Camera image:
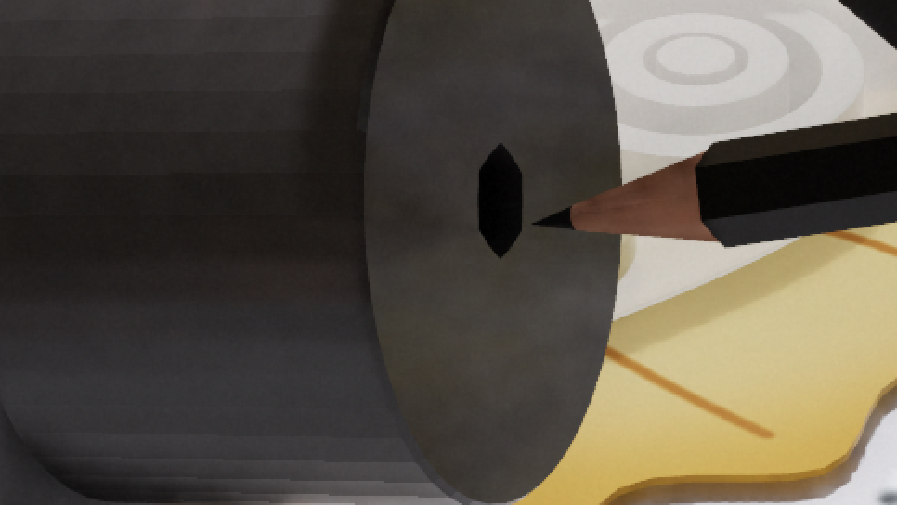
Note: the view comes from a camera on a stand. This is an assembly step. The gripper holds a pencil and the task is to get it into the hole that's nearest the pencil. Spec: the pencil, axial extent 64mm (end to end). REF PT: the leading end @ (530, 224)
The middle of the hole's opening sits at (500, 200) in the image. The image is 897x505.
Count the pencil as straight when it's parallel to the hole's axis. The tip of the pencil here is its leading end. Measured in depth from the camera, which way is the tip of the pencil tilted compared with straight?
Away from the camera

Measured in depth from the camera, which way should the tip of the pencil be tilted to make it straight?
Toward the camera

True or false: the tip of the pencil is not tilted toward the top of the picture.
True

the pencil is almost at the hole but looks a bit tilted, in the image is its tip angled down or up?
its tip is angled down.

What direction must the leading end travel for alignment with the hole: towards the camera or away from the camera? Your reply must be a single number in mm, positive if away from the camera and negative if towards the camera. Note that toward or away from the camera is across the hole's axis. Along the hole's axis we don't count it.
0.5

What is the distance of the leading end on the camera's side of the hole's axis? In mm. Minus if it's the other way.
0.5

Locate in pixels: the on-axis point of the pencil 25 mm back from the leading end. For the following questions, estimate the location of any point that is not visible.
(827, 178)

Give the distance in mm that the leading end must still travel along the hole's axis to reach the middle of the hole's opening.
2.7 mm

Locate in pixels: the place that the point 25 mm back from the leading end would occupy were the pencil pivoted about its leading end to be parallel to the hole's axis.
(839, 223)

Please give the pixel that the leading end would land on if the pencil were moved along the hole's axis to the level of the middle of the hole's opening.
(497, 224)
